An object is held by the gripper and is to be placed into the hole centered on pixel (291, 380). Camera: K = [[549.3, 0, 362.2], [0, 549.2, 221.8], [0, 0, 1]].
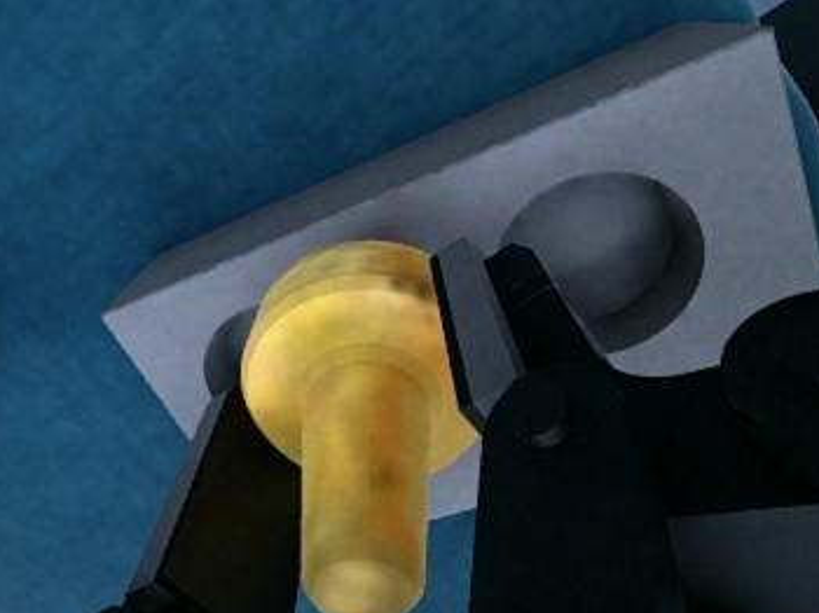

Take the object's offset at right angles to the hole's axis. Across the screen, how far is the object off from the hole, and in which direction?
14 mm to the right
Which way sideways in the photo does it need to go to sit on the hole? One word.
left
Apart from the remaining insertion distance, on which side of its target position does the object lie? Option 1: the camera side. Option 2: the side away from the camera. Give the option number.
1
